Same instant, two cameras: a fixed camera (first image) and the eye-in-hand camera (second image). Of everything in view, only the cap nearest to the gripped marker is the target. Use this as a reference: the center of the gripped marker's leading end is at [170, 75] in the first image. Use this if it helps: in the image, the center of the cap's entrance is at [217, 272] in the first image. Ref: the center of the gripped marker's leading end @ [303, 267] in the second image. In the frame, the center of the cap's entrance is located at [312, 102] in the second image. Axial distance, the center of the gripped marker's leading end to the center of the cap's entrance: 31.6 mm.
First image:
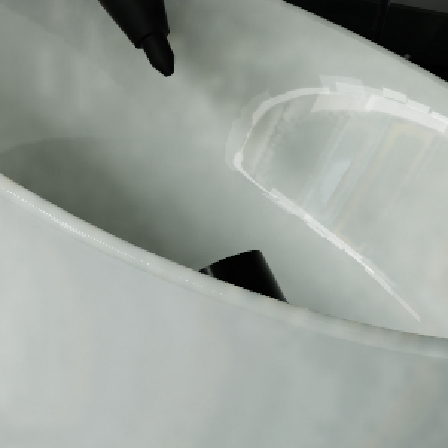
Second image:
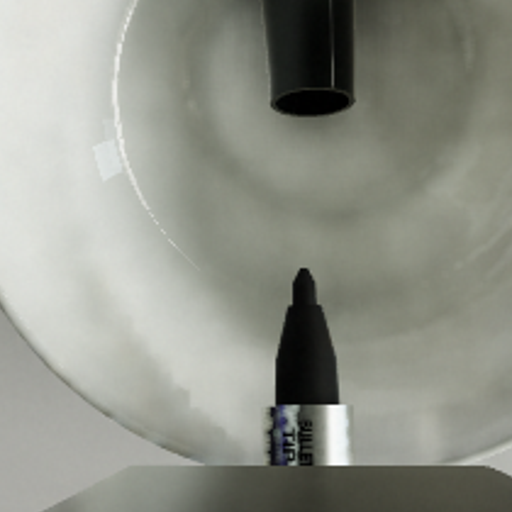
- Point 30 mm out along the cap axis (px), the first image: [138, 105]
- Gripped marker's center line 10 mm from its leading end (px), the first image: [144, 21]
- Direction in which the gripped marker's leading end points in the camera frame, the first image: [0.42, 0.89, -0.16]
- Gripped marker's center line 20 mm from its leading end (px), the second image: [306, 384]
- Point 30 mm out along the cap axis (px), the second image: [317, 264]
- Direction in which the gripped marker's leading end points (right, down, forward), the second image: [-0.02, -0.99, 0.14]
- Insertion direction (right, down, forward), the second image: [-0.02, -0.99, 0.15]
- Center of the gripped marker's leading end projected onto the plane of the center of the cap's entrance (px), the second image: [298, 90]
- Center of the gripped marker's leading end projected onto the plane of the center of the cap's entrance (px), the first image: [253, 252]

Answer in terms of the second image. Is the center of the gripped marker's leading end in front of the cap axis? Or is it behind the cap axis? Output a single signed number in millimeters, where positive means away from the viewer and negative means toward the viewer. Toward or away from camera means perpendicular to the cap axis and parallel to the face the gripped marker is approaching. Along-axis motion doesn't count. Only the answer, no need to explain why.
-6.4

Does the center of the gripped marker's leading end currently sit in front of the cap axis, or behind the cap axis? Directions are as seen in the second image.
In front

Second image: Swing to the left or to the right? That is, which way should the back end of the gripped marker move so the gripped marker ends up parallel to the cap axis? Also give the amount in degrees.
0.0 degrees

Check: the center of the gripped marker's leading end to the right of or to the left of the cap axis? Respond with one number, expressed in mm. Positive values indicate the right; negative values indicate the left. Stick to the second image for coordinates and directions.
-2.3
